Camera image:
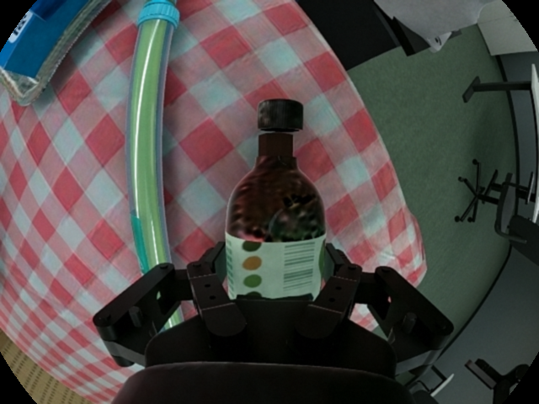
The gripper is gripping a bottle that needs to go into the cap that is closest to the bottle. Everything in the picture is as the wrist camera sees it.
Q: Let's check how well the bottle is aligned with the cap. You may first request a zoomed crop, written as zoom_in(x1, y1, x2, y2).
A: zoom_in(200, 110, 350, 260)
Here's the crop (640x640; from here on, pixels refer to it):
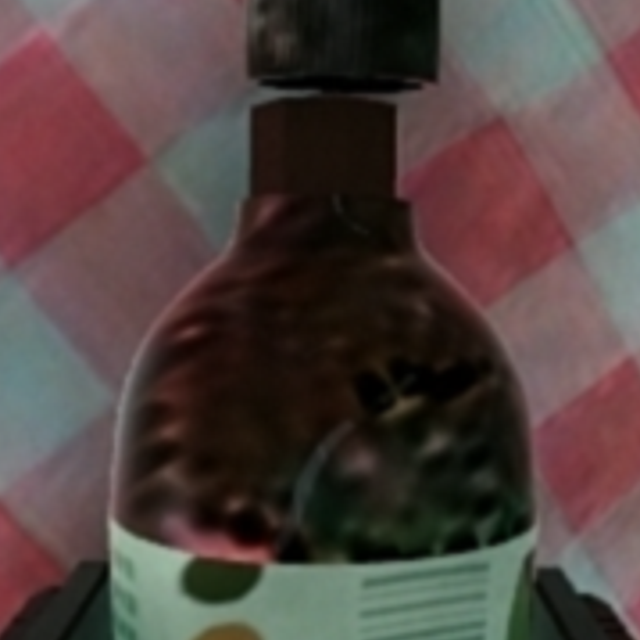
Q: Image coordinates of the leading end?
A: (326, 110)
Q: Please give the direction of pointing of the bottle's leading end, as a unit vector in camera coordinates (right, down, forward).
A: [0.01, -0.99, -0.10]
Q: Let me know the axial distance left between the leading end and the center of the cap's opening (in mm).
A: 4 mm
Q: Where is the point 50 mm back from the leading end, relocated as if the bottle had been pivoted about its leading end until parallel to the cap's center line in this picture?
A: (319, 431)
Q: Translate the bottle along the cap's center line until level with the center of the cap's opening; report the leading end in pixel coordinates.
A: (326, 87)
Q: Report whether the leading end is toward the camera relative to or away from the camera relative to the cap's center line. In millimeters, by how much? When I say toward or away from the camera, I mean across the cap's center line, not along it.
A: Hard to tell from this view: probably between 15 mm toward and 7 mm away. I'd look again from closer, or from another side.
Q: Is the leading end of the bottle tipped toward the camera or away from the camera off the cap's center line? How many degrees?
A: away, 8°
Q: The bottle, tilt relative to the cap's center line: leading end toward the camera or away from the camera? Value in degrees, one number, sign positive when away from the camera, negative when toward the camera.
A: 8
